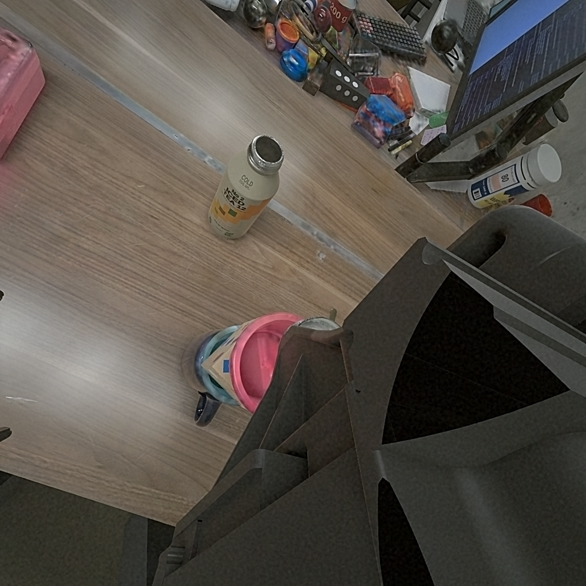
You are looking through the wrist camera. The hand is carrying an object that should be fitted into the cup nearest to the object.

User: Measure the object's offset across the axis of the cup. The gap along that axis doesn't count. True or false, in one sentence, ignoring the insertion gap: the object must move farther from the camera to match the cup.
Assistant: True, it must move farther from the camera.
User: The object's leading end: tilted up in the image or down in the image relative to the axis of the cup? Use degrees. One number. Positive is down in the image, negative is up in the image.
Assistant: -2
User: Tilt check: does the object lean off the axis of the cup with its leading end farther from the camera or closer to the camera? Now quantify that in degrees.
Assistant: farther, 1°
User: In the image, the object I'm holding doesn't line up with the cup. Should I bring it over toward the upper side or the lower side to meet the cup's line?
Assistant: lower
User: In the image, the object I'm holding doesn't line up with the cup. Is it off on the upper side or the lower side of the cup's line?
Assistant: upper
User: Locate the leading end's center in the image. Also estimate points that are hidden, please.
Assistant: [307, 353]
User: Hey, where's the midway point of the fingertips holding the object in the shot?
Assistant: [292, 333]
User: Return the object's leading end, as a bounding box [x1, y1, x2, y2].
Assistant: [276, 319, 336, 388]
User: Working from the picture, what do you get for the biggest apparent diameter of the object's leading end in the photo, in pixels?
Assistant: 69 px
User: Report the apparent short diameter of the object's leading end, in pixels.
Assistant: 60 px
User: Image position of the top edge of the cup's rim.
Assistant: [285, 319]
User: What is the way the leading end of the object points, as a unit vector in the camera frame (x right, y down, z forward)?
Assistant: [-0.41, 0.16, 0.90]
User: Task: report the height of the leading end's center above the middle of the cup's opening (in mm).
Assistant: 38.4 mm
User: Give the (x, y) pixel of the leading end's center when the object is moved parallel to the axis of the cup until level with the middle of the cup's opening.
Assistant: [280, 354]
